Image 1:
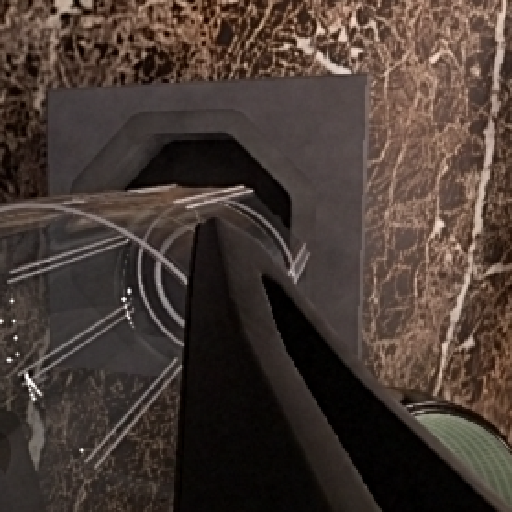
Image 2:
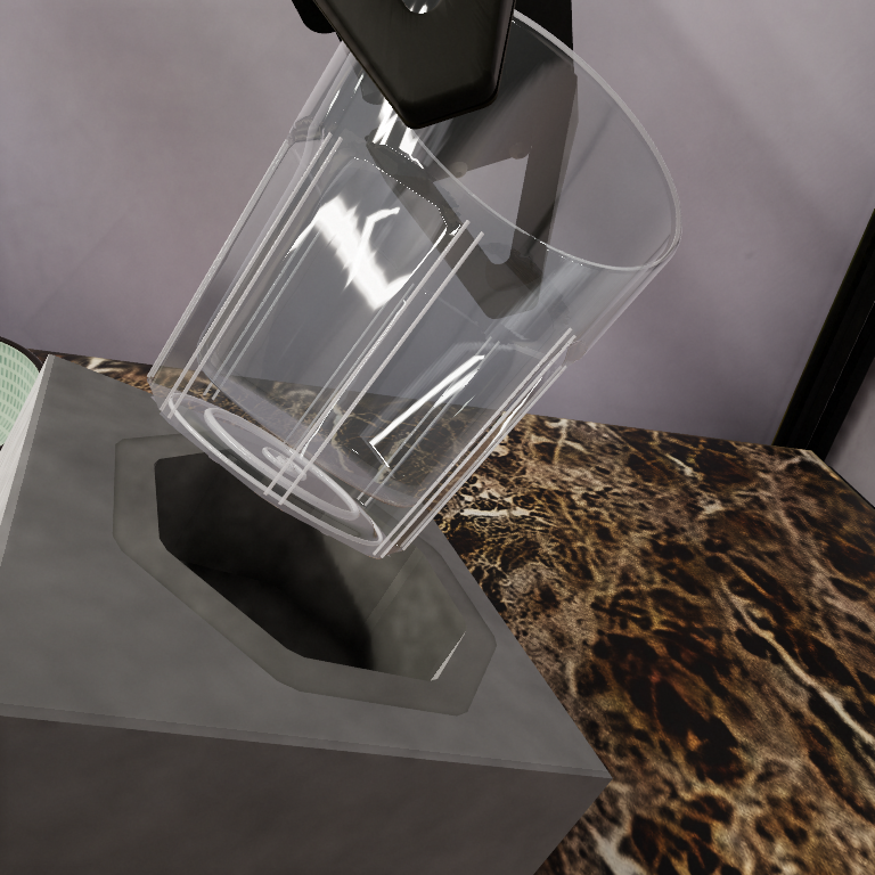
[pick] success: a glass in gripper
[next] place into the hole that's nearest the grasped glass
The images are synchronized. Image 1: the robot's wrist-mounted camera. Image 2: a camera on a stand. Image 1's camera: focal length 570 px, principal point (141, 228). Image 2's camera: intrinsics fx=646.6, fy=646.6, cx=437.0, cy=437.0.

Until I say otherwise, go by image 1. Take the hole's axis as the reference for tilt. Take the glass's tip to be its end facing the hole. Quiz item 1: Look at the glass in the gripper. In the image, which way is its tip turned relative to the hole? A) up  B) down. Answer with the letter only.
A

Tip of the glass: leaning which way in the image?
Right

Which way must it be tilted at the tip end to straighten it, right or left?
left

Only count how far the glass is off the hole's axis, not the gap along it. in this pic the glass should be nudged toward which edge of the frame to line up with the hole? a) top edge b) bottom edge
a

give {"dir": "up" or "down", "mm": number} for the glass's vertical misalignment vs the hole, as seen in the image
{"dir": "down", "mm": 13}

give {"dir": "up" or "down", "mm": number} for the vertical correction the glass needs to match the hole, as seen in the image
{"dir": "up", "mm": 13}

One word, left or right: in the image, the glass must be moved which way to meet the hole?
left

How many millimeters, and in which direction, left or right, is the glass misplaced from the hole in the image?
12 mm, right

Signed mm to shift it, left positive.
12 mm
